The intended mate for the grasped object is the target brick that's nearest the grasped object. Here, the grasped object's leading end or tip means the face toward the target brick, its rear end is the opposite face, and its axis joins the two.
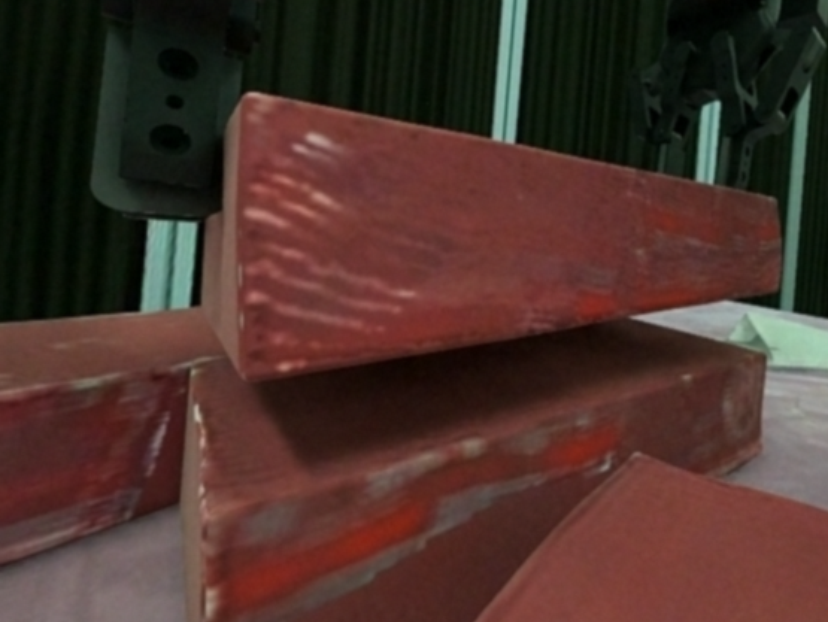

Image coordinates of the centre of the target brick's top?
(533, 353)
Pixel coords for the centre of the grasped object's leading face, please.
(550, 299)
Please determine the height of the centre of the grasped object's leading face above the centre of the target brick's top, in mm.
25.3 mm
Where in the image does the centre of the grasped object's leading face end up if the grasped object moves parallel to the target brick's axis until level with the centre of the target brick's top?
(545, 354)
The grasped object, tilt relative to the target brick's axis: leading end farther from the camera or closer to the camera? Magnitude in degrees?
closer, 1.7 degrees
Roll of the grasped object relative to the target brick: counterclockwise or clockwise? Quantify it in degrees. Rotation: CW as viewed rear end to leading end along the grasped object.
counterclockwise, 1.2 degrees
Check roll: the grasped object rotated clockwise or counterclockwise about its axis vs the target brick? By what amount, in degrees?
counterclockwise, 1.2 degrees
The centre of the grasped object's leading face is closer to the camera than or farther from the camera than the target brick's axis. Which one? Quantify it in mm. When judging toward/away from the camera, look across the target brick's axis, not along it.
Hard to tell from this view: probably between 4.0 mm closer and 7.0 mm farther. A closer look or another angle would help.
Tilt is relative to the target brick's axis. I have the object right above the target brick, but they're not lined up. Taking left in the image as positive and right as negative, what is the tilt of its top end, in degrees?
3.7°
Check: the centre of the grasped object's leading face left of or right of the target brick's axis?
right
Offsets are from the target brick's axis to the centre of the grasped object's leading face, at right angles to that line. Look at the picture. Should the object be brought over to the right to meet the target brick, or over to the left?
left
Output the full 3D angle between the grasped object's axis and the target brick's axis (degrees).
4.1 degrees
